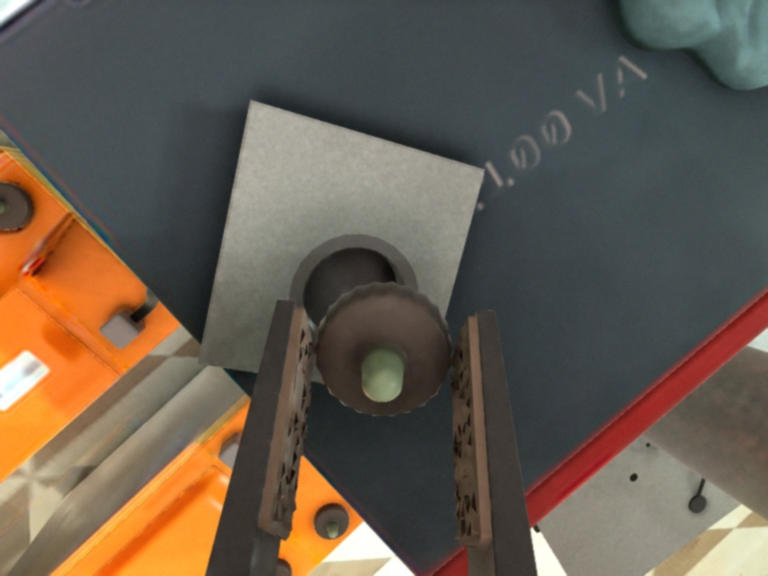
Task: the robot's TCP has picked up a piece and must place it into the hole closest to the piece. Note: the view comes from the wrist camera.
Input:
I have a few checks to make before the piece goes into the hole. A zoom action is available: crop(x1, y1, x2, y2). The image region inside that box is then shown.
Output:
crop(220, 190, 520, 490)
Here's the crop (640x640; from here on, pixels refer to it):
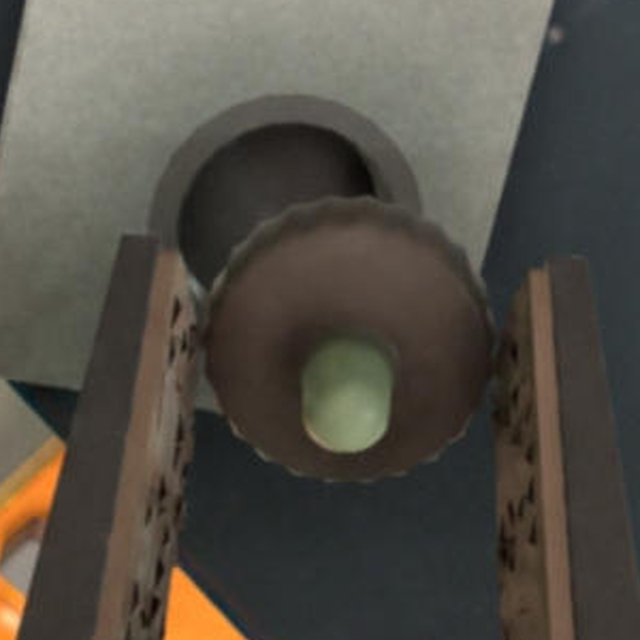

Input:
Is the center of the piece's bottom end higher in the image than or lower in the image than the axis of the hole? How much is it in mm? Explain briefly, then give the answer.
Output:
Leading end at (349, 326), hole at (289, 233)
Gap along the axis ≈ 38.5 mm
Pushed straight in, it lands at (302, 257)
Its miss has a component of 24.0 px toward the bottom of the picture
Scale that way ≈ 5.94 px/mm
Offset = 24.0 / 5.94 = 4.0 mm
Answer: Lower, 4.0 mm

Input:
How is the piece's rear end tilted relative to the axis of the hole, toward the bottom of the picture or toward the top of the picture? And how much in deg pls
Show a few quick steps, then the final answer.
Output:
Leading end at (349, 326)
20 mm back along its center line: (346, 405)
If it were straight, that would be at (386, 381)
The difference has a component of 23.1 px toward the bottom of the picture
At about 8.79 px/mm, that's 23.1 / 8.79 = 2.6 mm
Its rear end leans asin(2.6 / 20) = 7° that way, so its leading end points toward the top of the picture
Answer: Down, 7 degrees

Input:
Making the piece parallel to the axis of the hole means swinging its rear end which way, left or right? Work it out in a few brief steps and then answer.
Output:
Leading end at (349, 326)
20 mm back along its center line: (346, 405)
If it were straight, that would be at (386, 381)
The difference has a component of 39.5 px left
At about 9.08 px/mm, that's 39.5 / 9.08 = 4.4 mm
Its rear end leans asin(4.4 / 20) = 13° that way, so its leading end points right
Answer: Right
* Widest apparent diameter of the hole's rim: 225 px
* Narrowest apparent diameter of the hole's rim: 216 px
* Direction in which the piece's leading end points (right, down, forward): [0.02, -0.31, 0.95]
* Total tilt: 15 degrees
